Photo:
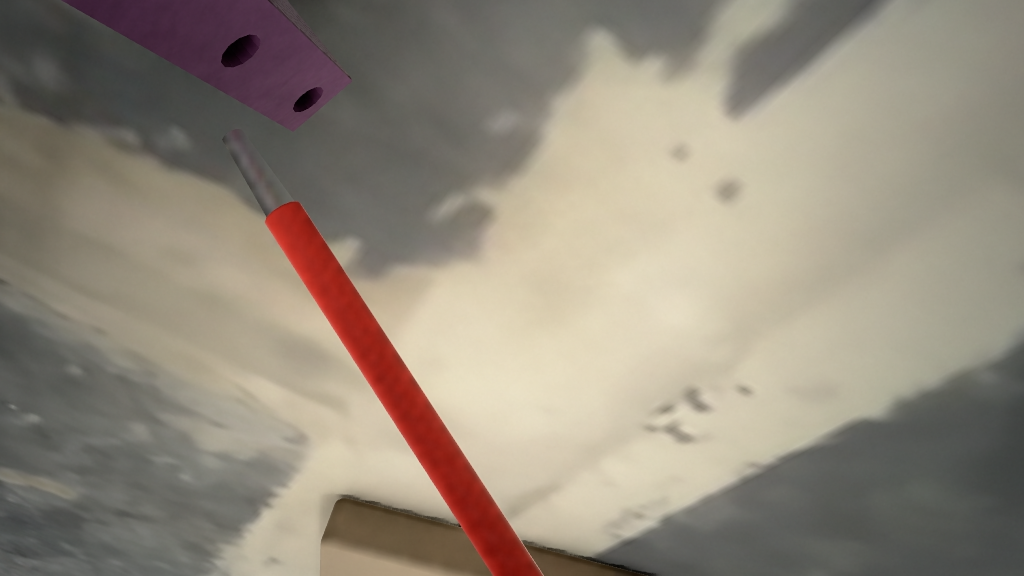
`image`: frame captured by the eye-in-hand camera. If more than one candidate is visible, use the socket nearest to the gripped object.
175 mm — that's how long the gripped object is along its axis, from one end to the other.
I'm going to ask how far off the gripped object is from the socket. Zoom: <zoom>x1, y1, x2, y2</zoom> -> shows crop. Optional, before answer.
<zoom>10, 0, 350, 340</zoom>
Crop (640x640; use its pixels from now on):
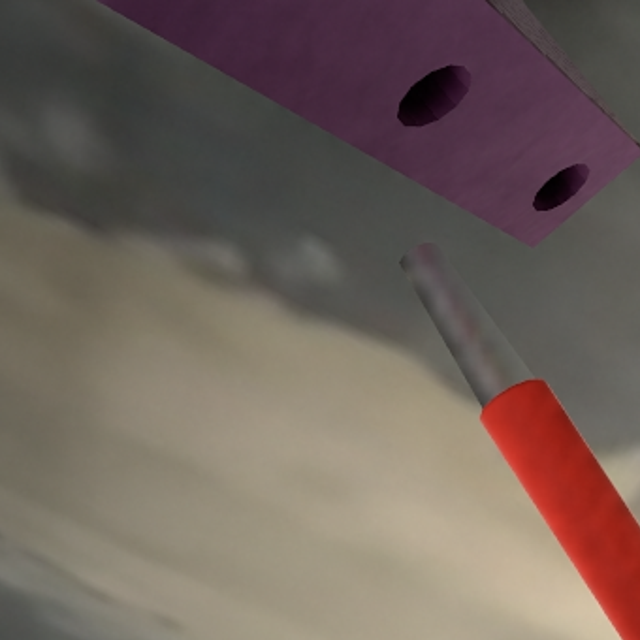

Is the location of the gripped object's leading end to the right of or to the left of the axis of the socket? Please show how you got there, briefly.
Leading end at [418, 254], socket at [435, 96]
Gap along the axis ≈ 12.1 mm
Pushed straight in, it lands at [325, 139]
Its miss has a component of 112.2 px to the left
Scale that way ≈ 12.3 px/mm
Offset = 112.2 / 12.3 = 9.1 mm
Answer: left

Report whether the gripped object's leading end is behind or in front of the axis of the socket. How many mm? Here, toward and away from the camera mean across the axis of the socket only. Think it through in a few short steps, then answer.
Leading end at [418, 254], socket at [435, 96]
Gap along the axis ≈ 12.1 mm
Pushed straight in, it lands at [325, 139]
Its miss has a component of 30.1 px toward the viewer
Scale that way ≈ 6.34 px/mm
Offset = 30.1 / 6.34 = 4.7 mm
Answer: 4.7 mm in front

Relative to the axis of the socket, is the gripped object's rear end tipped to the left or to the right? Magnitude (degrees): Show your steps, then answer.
Leading end at [418, 254]
20 mm back along its center line: [552, 461]
If it were straight, that would be at [574, 447]
The difference has a component of 25.5 px to the left
At about 12.89 px/mm, that's 25.5 / 12.89 = 2.0 mm
Its rear end leans asin(2.0 / 20) = 6° that way, so its leading end points to the right
Answer: 6° left

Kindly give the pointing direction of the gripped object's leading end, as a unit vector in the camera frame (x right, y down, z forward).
[-0.56, -0.83, 0.09]

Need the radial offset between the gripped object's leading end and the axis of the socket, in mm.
10.3
